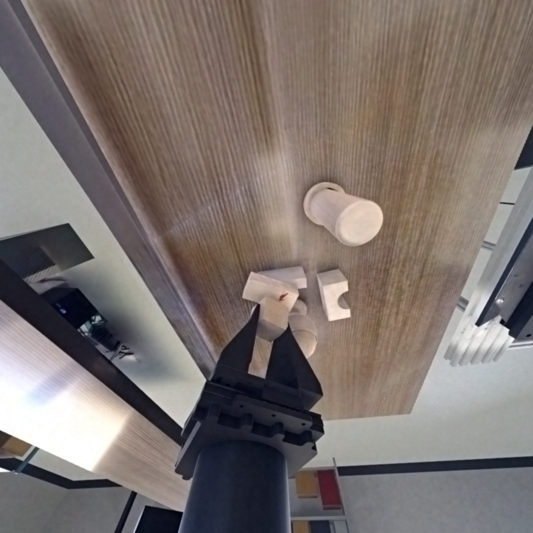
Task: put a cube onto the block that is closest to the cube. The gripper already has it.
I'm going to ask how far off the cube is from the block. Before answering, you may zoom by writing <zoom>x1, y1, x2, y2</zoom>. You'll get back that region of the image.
<zoom>220, 240, 330, 350</zoom>
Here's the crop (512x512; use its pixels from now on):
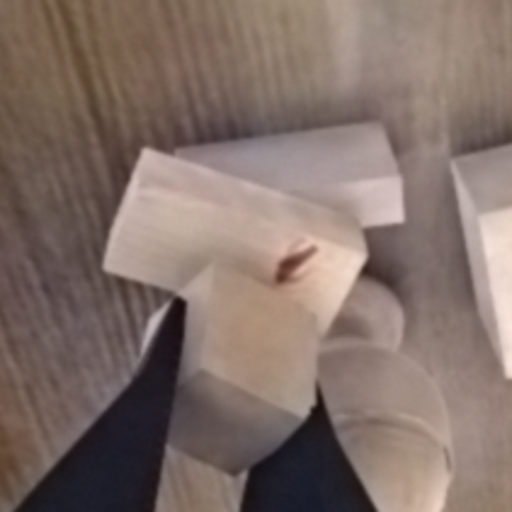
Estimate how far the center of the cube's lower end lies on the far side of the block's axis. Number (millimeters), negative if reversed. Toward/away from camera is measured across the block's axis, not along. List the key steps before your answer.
Leading end at [231, 316], block at [236, 263]
Gap along the axis ≈ 8.5 mm
Pushed straight on, it lands at [230, 293]
Its miss has a component of 29.4 px farther from the camera
Scale that way ≈ 3.15 px/mm
Offset = 29.4 / 3.15 = 9.3 mm
Answer: 9.3
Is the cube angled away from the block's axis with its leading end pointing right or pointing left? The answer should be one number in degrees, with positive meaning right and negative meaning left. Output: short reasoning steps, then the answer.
Leading end at [231, 316]
30 mm back along its center line: [215, 424]
If it were straight, that would be at [232, 414]
The difference has a component of 17.6 px left
At about 4.72 px/mm, that's 17.6 / 4.72 = 3.7 mm
Its tail end leans asin(3.7 / 30) = 7° that way, so its leading end points right
Answer: 7
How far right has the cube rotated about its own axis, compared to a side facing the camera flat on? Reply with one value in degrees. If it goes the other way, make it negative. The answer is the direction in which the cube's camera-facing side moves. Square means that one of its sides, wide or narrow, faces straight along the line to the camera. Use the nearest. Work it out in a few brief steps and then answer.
Across its leading end, its midline runs from [178, 287] to [282, 343]
Square to the camera, that would run from [169, 306] to [293, 326]
So it's rolled about 28° right
Answer: 28
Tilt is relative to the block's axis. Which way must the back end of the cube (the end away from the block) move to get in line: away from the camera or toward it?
Toward it
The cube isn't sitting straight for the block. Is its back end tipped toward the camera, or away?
Away
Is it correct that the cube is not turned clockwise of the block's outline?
No
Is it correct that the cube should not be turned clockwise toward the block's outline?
Yes
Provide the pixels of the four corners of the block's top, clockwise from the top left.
[138, 179], [373, 255], [323, 338], [101, 271]
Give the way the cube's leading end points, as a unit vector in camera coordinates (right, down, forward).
[0.13, -0.57, 0.81]
